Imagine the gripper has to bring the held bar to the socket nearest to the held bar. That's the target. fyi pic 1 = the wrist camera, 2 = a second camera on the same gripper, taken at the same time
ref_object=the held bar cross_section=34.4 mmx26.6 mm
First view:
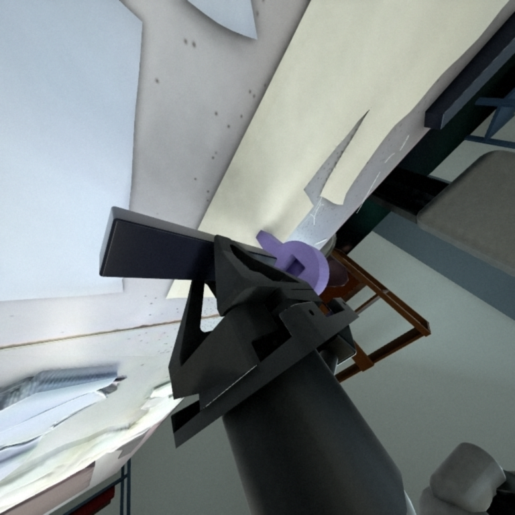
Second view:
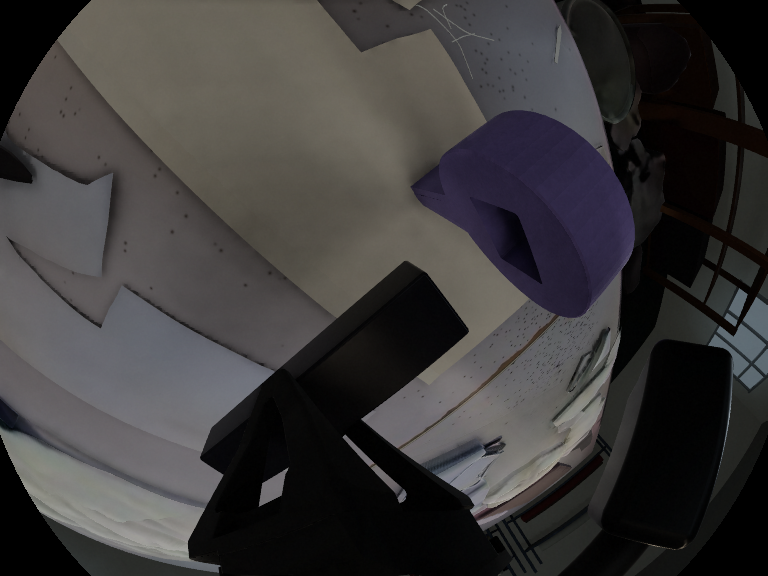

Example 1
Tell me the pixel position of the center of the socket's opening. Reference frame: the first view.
(289, 270)
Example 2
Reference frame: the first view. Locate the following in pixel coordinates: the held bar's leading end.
(264, 265)
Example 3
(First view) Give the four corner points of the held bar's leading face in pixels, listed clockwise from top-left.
(263, 248), (278, 258), (265, 283), (251, 272)
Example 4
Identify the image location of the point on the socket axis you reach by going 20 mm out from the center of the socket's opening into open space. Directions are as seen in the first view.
(280, 269)
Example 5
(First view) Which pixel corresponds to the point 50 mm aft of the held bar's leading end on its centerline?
(233, 260)
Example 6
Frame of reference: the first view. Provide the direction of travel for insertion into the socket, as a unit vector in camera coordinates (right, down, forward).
[0.69, 0.15, 0.71]
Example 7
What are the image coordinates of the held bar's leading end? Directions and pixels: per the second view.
(437, 293)
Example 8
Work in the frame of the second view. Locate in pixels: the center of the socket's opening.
(507, 240)
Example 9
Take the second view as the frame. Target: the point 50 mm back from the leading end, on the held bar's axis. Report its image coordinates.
(349, 367)
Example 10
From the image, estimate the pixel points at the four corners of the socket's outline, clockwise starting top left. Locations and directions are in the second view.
(468, 196), (517, 214), (542, 285), (500, 257)
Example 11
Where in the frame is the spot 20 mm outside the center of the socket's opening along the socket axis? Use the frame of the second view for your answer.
(470, 273)
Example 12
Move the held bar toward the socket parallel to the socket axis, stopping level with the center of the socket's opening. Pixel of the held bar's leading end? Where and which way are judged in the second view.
(494, 244)
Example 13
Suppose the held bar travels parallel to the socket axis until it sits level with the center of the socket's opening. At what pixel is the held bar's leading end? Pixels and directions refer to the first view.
(280, 268)
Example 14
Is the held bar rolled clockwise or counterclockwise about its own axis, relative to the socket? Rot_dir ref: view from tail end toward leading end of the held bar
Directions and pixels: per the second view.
counterclockwise
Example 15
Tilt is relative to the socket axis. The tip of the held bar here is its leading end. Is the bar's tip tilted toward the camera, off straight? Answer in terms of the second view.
No.
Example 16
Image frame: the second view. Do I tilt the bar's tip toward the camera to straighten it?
Yes.
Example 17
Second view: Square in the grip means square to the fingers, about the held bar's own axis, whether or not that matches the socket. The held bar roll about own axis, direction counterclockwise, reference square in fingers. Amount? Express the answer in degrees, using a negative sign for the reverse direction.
+15
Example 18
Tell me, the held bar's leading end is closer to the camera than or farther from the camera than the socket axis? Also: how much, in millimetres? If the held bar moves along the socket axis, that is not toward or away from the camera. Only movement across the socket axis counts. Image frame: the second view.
farther, 15.8 mm
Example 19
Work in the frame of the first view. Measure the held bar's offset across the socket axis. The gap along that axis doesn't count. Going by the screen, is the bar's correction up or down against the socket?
The correction is down on the screen.
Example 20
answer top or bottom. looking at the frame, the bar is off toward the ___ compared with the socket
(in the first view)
top
